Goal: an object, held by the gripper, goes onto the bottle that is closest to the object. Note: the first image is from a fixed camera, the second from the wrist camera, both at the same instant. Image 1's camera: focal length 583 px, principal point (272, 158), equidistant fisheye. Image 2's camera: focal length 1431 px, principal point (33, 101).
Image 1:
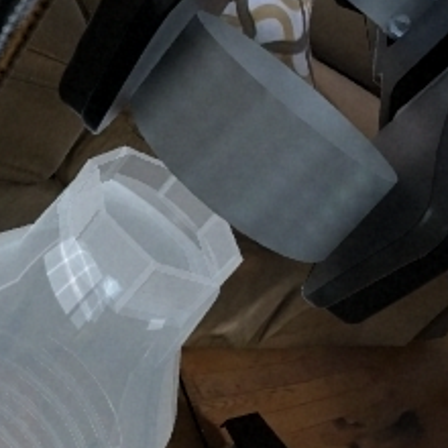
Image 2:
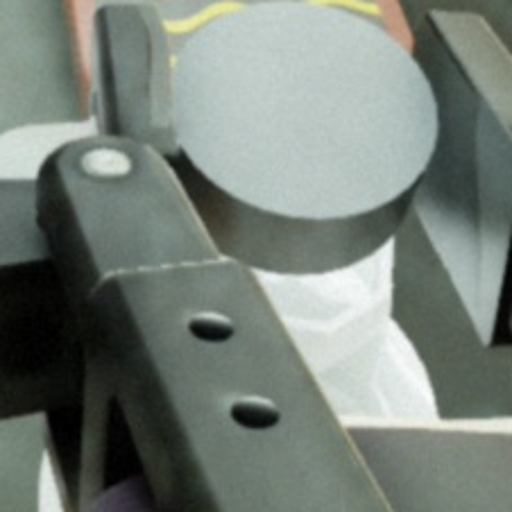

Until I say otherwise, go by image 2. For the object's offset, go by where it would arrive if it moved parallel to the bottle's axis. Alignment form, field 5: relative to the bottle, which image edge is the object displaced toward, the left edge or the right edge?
Left edge
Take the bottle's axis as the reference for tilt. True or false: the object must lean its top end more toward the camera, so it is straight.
False
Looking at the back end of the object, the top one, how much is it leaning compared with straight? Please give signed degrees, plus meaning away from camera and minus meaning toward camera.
-5.8°
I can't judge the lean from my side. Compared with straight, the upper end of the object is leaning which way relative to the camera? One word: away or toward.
toward
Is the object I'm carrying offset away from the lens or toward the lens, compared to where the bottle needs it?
It's offset away from the lens.
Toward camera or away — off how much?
2.3 mm away from the camera.
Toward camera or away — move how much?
2.3 mm toward the camera.
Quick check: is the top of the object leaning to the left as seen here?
No.
